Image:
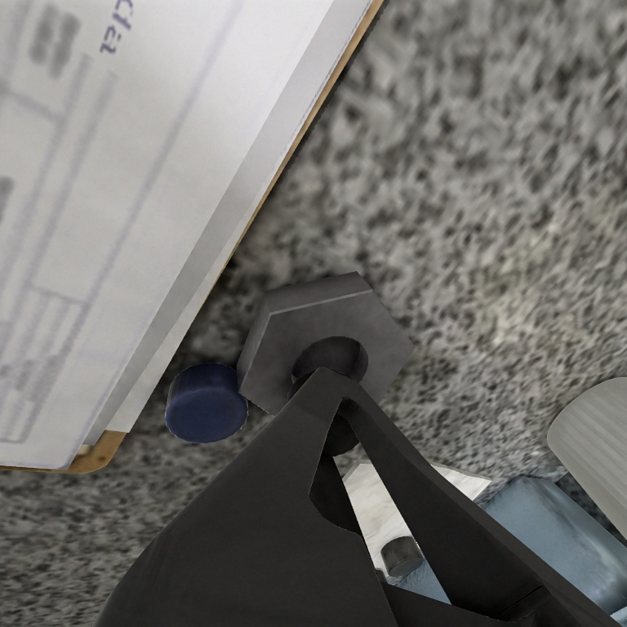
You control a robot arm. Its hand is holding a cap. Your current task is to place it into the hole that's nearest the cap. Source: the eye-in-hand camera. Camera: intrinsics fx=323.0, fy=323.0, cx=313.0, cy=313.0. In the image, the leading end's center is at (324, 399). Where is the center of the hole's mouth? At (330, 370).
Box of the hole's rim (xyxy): [291, 336, 368, 400]
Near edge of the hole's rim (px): (319, 339)
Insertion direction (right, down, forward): [-0.24, -0.51, 0.83]
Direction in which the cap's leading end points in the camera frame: [0.00, -0.41, 0.91]
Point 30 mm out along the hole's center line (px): (364, 447)
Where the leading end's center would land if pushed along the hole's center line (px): (321, 392)

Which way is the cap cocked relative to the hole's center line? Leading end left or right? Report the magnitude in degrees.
11° right

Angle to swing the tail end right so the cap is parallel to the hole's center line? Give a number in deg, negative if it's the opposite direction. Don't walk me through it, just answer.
11

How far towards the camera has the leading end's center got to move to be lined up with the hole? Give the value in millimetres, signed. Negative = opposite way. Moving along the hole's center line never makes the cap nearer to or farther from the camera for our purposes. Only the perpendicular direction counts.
8

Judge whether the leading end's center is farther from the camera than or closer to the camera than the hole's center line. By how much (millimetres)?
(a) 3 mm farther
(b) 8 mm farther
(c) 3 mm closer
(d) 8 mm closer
b

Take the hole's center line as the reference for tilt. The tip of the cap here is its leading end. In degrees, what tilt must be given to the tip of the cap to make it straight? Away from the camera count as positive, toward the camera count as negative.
-11°

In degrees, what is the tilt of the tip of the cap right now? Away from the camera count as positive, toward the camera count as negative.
+11°

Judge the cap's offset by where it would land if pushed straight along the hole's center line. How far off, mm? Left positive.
6 mm

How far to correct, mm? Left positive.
-6 mm
